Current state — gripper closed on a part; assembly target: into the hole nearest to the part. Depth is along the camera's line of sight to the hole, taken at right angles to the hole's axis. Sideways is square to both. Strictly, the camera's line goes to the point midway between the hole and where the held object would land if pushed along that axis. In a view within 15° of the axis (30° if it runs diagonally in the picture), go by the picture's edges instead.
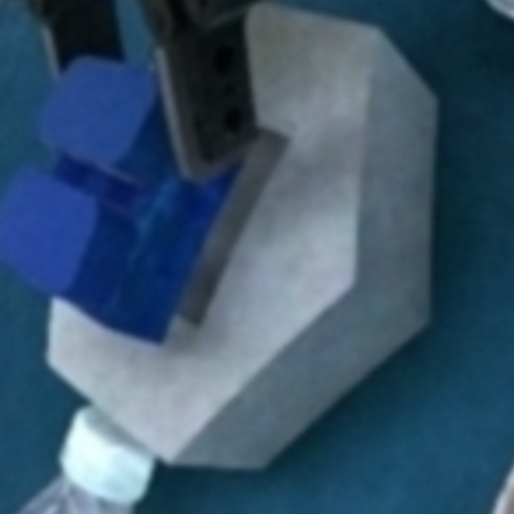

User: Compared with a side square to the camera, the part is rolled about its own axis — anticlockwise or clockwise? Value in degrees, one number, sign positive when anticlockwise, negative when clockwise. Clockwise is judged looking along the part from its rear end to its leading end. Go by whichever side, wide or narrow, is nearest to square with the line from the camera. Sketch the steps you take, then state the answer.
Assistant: Across its leading end, its midline runs from (109, 313) to (201, 112)
Square to the camera, that would run from (107, 312) to (203, 113)
So it's rolled about 2° anticlockwise
Answer: 2
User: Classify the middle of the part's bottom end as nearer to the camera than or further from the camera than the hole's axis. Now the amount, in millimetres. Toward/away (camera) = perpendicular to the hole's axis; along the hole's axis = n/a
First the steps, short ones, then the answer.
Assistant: Leading end at (151, 210), hole at (181, 200)
Gap along the axis ≈ 8.6 mm
Pushed straight in, it lands at (170, 219)
Its miss has a component of 1.6 px further from the camera
Scale that way ≈ 1.95 px/mm
Offset = 1.6 / 1.95 = 0.8 mm
Answer: Further, 0.8 mm
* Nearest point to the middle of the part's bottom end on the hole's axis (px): (162, 190)
